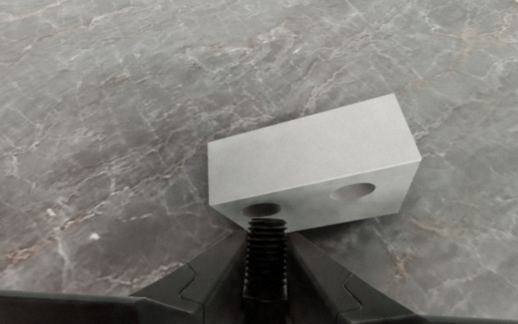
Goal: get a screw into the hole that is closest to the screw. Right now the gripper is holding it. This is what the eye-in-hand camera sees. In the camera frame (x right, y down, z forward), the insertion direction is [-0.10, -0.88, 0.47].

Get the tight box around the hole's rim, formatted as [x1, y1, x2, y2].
[240, 203, 282, 217]

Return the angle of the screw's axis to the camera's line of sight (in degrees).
86°

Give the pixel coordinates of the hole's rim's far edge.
(262, 216)

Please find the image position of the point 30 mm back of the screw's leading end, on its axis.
(263, 311)

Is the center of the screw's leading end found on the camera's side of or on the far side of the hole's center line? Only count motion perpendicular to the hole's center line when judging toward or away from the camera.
Camera's side

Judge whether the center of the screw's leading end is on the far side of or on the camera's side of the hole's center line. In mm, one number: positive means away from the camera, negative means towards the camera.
-5

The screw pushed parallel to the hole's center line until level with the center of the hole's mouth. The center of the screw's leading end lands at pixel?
(266, 205)

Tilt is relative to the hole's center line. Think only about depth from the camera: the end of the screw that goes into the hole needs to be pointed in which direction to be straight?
Away from the camera

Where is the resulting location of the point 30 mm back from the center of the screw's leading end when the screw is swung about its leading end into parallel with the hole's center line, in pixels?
(279, 314)

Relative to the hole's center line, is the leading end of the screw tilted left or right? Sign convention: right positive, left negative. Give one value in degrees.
10

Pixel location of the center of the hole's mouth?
(261, 210)

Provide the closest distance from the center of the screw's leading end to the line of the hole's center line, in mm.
5 mm
